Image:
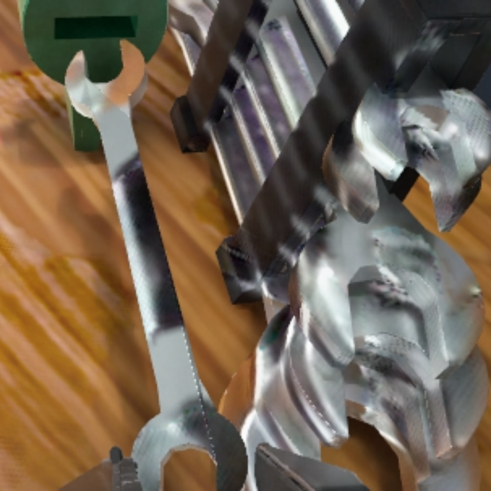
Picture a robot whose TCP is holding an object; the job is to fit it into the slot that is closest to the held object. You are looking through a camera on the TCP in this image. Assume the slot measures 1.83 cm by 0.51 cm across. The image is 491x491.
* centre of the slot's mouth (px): (96, 27)
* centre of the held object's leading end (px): (101, 51)
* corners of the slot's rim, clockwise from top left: (54, 17), (138, 15), (135, 37), (54, 39)
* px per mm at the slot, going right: 4.6
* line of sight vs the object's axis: 43 degrees
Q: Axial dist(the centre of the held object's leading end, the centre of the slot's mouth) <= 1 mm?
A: no
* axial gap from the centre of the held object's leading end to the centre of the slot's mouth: 7.9 mm
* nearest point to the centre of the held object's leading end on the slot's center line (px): (101, 51)
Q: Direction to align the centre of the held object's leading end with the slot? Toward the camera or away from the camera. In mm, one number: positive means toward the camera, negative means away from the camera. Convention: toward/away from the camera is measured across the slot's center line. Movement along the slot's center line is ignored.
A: -0.1
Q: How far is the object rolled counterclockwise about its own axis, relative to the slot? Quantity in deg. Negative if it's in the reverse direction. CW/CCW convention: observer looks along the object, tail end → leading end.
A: 18
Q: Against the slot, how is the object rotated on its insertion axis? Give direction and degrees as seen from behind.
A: Anticlockwise 18°
